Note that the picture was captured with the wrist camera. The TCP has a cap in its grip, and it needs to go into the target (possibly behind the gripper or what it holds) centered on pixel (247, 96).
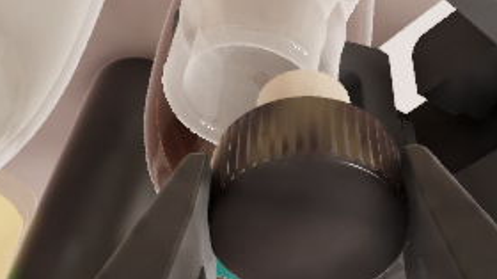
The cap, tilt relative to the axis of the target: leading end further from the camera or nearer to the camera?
Further
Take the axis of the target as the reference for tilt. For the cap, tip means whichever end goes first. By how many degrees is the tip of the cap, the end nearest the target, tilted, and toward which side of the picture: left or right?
6° to the left
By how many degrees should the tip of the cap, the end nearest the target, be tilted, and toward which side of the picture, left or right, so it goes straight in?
6° to the right
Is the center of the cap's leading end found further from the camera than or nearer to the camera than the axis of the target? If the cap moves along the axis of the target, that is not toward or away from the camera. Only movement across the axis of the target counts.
Nearer
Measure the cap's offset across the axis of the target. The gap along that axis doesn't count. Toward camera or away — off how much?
3 mm toward the camera.
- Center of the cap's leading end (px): (303, 103)
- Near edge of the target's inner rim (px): (253, 47)
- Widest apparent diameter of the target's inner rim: 134 px
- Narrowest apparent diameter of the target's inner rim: 92 px
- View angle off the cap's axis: 39°
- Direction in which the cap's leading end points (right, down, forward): [0.01, -0.52, 0.85]
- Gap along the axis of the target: 3 mm
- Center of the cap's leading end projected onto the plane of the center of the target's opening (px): (304, 91)
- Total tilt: 10°
